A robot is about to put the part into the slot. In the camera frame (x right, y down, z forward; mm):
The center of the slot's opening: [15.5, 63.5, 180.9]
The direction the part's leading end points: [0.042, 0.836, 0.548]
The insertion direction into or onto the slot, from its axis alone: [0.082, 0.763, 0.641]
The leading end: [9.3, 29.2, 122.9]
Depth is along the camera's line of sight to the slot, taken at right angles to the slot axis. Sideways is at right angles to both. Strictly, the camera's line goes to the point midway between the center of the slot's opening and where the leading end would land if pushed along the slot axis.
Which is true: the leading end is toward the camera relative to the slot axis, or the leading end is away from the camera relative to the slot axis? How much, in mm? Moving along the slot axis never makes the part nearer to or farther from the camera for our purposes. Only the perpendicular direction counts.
toward, 22.4 mm
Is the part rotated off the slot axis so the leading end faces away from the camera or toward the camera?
toward
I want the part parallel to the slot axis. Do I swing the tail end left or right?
left
